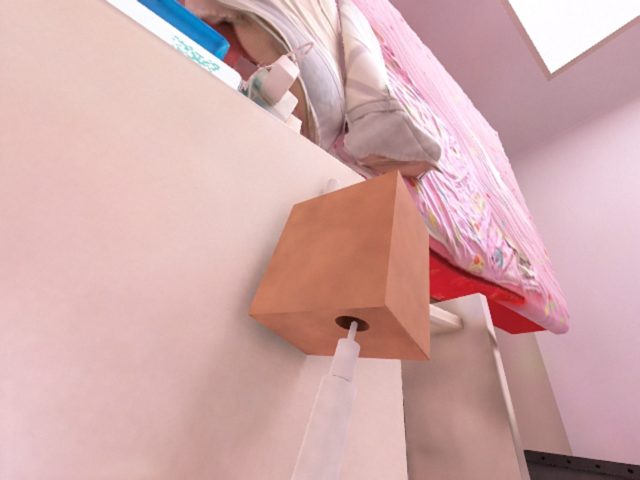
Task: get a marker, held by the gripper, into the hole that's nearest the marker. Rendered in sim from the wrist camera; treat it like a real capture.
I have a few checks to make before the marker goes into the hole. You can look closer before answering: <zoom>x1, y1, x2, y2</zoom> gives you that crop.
<zoom>240, 260, 430, 450</zoom>
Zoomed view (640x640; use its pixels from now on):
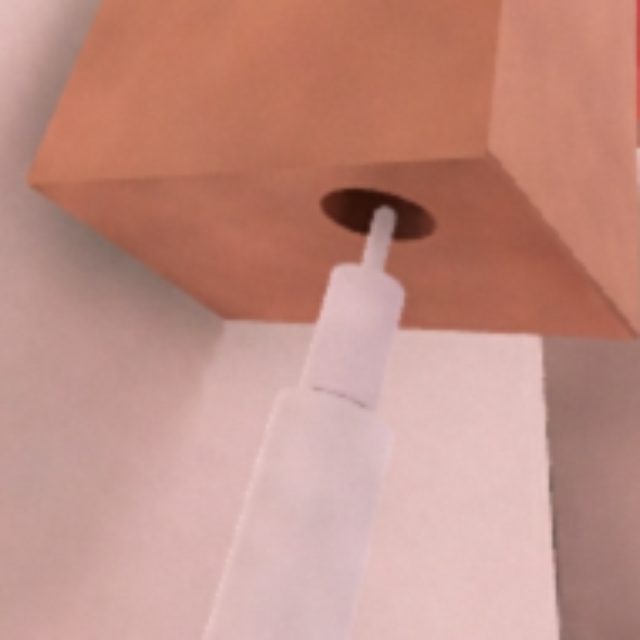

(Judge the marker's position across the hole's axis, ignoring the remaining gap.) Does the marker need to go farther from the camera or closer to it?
Farther from the camera, by 5 mm.

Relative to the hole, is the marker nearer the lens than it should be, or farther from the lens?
Nearer

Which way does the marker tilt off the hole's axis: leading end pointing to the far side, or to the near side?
Far side

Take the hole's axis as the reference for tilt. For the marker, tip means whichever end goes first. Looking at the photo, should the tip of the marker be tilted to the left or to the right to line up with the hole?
To the left.

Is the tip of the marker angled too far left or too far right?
Too far right
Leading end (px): [387, 208]
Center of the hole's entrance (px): [377, 215]
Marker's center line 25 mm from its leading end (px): [294, 570]
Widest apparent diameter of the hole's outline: 118 px
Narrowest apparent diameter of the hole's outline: 46 px
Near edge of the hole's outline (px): [381, 191]
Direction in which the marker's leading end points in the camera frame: [0.31, -0.69, 0.65]
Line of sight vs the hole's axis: 67°
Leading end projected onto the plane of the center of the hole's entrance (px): [389, 193]
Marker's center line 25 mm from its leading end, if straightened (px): [324, 585]
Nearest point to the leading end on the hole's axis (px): [375, 230]
